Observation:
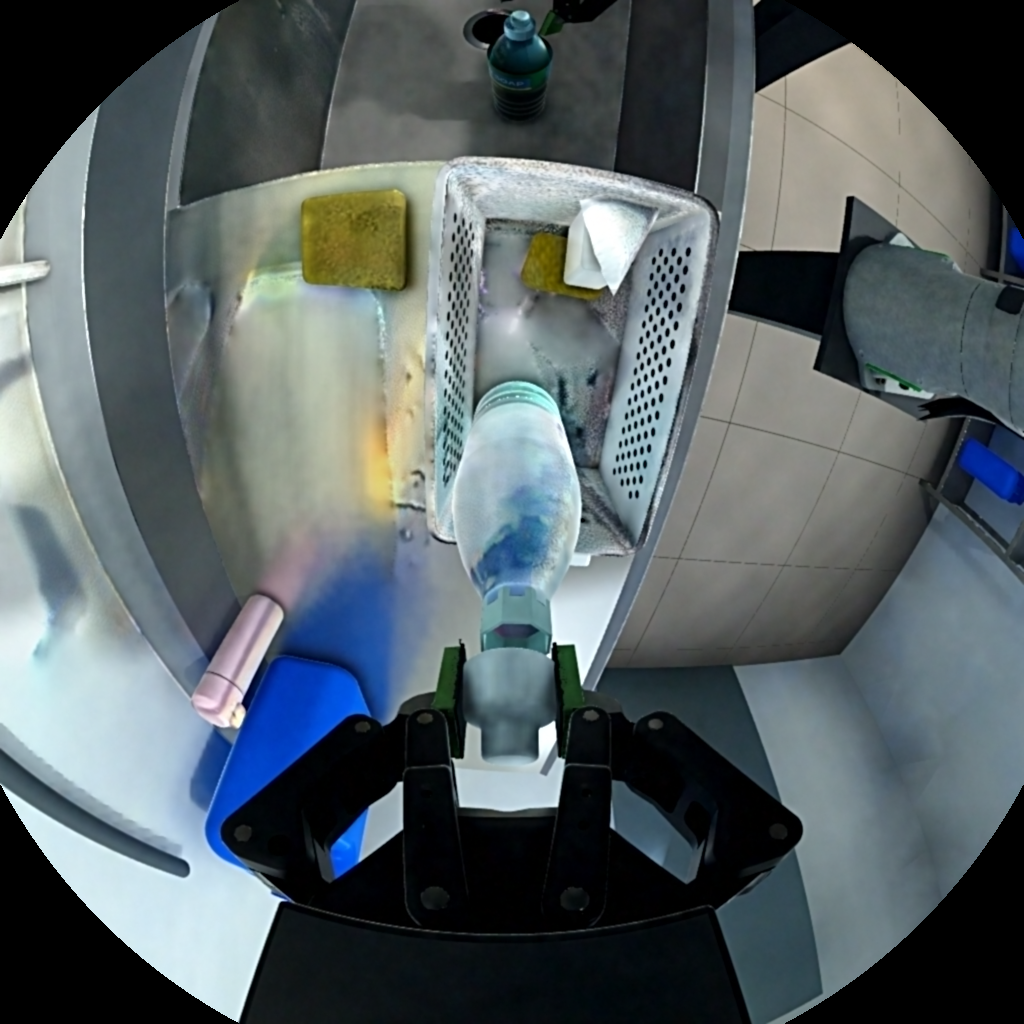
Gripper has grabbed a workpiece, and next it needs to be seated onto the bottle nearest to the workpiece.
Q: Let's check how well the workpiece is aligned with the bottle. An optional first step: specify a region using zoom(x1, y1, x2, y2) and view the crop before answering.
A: zoom(400, 570, 620, 790)
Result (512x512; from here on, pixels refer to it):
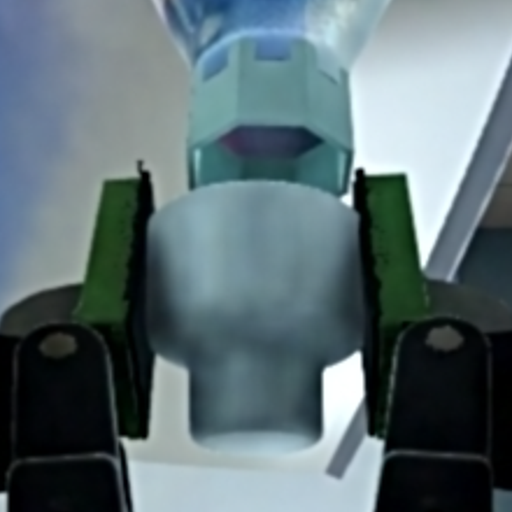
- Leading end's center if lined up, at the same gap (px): [269, 221]
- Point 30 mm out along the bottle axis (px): [268, 330]
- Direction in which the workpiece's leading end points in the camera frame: [-0.01, -0.66, 0.75]
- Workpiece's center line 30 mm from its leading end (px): [256, 406]
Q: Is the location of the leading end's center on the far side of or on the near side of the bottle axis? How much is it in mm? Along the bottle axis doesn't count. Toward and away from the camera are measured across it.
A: Far side, 2.1 mm
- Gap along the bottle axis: 10.1 mm
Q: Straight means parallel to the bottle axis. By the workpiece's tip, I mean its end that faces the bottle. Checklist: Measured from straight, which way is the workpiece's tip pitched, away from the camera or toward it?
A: The tip is pitched 8° toward the camera.
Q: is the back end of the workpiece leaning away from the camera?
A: yes
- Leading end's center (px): [255, 229]
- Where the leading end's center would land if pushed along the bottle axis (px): [256, 180]
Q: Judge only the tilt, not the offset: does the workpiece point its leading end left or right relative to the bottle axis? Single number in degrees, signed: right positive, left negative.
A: -1
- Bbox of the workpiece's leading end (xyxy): [148, 176, 363, 271]
